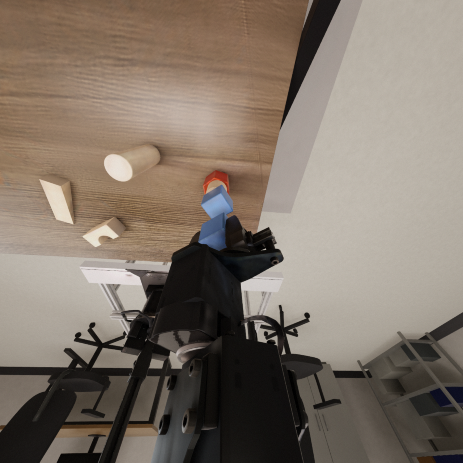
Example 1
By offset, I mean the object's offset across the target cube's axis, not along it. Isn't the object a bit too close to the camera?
No
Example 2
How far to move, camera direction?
8.9 mm toward the camera.
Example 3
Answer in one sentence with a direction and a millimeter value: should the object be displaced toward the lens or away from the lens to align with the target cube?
It should be displaced 8.9 mm toward the lens.
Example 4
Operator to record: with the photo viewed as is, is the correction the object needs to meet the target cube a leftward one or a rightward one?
Leftward
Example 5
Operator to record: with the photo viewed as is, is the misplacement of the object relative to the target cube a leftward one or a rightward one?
Rightward
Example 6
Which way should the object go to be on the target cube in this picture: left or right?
left
